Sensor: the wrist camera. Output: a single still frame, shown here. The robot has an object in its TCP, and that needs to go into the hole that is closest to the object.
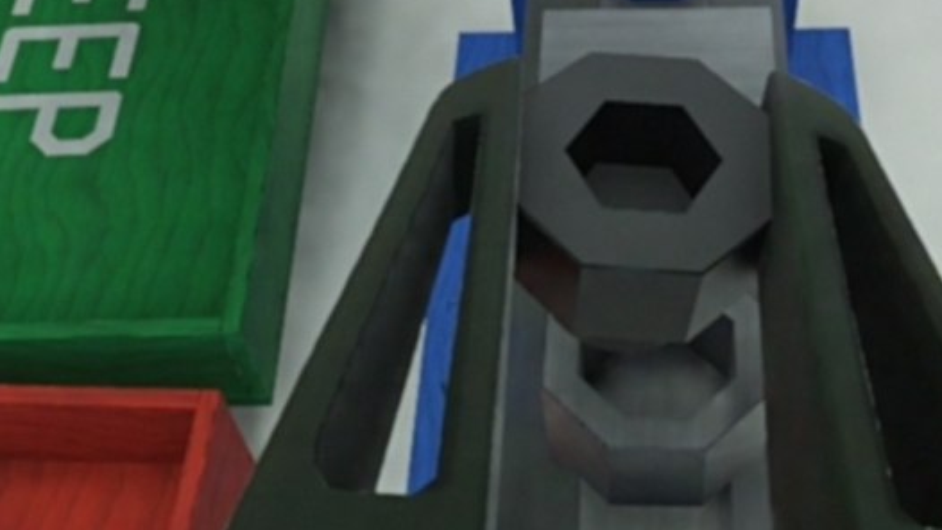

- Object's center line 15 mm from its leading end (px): [636, 195]
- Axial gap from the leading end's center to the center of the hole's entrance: 17.6 mm
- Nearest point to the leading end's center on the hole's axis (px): [658, 258]
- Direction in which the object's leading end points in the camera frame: [-0.04, 0.56, 0.83]
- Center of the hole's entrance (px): [656, 347]
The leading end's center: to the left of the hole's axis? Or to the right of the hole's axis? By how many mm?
3.9 mm left
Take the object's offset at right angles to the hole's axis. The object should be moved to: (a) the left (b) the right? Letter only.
b
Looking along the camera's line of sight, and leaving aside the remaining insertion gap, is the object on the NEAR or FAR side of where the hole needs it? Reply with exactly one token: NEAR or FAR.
NEAR
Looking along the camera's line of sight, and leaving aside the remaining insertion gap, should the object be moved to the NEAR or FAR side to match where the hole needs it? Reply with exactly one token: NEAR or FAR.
FAR
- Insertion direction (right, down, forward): [0.07, 0.58, 0.81]
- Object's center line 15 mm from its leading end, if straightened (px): [619, 192]
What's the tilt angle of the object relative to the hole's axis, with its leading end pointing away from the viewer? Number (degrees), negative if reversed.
+1
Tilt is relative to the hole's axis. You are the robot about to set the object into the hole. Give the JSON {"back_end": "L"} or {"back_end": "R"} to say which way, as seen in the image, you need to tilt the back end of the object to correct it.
{"back_end": "L"}
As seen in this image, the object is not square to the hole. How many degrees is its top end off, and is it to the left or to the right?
6 degrees, to the right
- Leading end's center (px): [620, 283]
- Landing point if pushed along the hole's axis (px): [622, 370]
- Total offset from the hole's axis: 5.0 mm
